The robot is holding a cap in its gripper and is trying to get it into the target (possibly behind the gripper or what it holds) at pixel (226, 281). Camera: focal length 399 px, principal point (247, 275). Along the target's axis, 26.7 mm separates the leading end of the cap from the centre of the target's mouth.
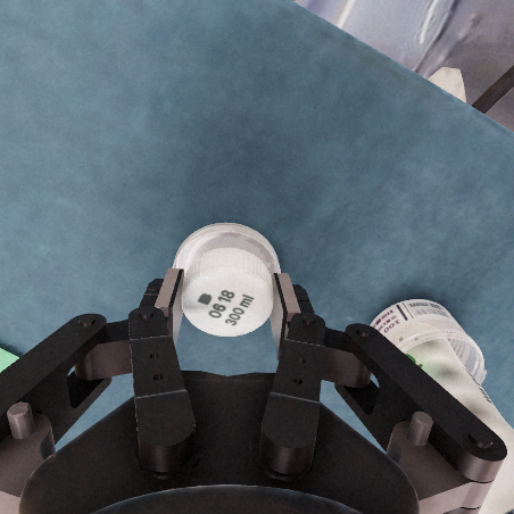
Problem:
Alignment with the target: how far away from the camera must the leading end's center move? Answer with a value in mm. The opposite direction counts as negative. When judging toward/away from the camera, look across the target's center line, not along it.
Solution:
15.4
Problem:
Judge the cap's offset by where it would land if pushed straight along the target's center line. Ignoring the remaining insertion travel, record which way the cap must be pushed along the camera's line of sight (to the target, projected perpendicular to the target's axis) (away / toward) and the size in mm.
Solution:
Away, 15.4 mm
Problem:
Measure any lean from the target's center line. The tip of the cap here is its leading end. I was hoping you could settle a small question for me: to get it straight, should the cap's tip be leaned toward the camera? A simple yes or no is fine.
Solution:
No
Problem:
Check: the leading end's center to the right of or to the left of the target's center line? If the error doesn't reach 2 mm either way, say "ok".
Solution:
ok
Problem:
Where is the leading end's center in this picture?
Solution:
(228, 281)
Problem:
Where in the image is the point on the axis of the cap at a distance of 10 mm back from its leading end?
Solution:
(227, 295)
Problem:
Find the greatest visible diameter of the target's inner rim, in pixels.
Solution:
106
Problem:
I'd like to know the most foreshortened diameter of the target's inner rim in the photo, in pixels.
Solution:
92
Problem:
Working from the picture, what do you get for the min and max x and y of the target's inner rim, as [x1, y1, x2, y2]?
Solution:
[172, 232, 279, 324]
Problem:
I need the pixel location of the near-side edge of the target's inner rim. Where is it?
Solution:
(227, 231)
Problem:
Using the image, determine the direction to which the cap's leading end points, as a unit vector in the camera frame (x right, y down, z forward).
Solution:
[-0.02, -0.62, 0.79]
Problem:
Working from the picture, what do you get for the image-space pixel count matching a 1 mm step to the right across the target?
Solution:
1.8
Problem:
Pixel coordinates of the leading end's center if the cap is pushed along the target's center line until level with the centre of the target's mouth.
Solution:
(228, 256)
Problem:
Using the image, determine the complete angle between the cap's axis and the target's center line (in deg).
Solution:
9
